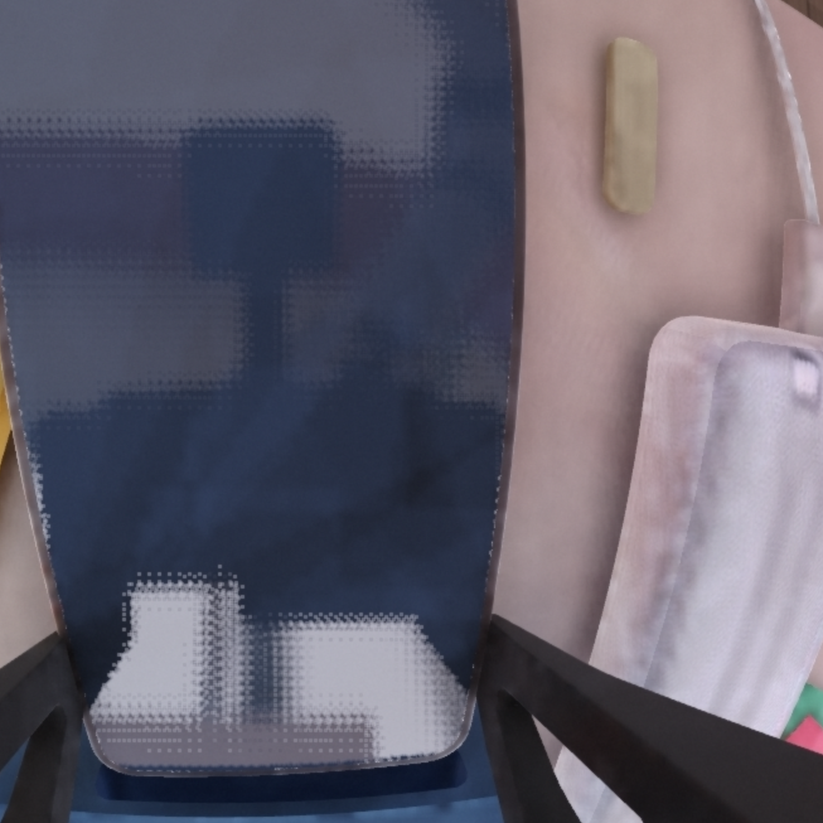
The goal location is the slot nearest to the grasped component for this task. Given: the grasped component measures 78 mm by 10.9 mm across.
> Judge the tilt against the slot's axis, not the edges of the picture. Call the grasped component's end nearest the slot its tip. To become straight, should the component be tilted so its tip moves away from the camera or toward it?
It should be tilted so its tip moves toward the camera.

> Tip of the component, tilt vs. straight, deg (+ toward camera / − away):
-4°

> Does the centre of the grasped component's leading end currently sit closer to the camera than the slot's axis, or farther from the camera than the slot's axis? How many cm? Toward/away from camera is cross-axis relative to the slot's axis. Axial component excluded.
Farther, 0.21 cm

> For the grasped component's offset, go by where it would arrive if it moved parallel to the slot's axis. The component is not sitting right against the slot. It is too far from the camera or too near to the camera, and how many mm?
Too far from the camera, by 2.1 mm.

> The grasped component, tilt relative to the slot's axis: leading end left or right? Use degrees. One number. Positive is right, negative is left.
1

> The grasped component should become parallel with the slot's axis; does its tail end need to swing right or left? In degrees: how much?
Right, 1°

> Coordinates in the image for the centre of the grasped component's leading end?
[281, 761]

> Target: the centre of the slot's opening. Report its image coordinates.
[281, 779]

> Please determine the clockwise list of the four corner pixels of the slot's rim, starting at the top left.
[102, 757], [457, 745], [472, 785], [91, 798]

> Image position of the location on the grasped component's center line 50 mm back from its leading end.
[272, 564]

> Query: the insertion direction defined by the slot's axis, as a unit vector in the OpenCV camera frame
[0.03, 0.95, 0.30]

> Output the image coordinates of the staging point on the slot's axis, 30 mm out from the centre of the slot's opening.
[278, 670]

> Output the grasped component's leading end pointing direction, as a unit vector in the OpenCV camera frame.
[0.04, 0.93, 0.37]

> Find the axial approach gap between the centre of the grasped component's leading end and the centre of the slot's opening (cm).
0.36 cm

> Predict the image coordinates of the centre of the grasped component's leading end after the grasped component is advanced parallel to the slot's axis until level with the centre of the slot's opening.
[282, 773]
